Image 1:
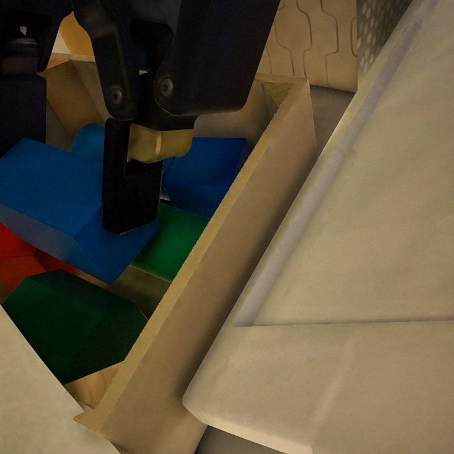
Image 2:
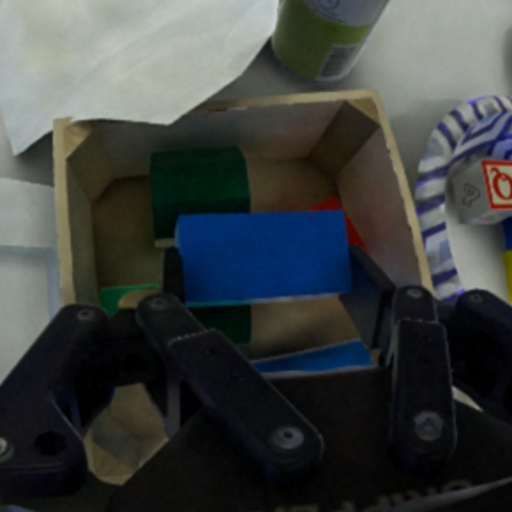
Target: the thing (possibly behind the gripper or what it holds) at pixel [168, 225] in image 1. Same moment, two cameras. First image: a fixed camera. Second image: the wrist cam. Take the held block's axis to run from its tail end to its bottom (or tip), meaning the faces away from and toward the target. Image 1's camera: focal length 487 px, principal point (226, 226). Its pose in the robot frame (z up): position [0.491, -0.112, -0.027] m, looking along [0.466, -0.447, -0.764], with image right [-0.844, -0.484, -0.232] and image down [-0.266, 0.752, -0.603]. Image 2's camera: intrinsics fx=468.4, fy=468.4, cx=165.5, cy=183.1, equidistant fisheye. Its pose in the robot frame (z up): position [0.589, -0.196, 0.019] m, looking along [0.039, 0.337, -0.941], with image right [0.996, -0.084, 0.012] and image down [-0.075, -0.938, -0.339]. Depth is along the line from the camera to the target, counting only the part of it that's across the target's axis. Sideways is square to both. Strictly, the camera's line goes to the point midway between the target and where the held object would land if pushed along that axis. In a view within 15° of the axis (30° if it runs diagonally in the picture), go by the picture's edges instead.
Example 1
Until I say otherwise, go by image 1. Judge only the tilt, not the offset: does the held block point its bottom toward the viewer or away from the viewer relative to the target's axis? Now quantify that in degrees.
Toward, 1°

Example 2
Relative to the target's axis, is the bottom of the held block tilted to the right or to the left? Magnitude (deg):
Left, 1°

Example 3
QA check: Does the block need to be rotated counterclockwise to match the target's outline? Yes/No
Yes

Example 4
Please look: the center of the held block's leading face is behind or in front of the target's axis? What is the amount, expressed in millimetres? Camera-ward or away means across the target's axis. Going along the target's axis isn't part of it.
Behind, 19.6 mm

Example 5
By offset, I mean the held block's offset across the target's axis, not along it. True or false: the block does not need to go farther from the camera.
True
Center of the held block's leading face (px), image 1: (83, 231)
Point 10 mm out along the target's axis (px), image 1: (159, 208)
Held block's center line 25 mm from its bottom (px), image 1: (51, 187)
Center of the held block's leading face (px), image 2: (250, 267)
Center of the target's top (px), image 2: (176, 315)
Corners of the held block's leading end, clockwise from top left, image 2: (174, 233), (317, 228), (324, 298), (177, 307)
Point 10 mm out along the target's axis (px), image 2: (176, 313)
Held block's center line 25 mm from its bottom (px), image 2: (265, 256)
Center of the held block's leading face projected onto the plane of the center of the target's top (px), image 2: (249, 268)
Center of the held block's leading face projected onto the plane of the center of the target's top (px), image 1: (85, 234)

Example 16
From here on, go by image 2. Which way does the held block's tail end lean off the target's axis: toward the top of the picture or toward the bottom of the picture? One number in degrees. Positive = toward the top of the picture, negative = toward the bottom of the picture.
-1

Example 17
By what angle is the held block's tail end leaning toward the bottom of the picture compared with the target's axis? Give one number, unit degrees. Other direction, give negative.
1

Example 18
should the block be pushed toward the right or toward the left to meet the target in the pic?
toward the left

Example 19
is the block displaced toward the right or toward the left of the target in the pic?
toward the right
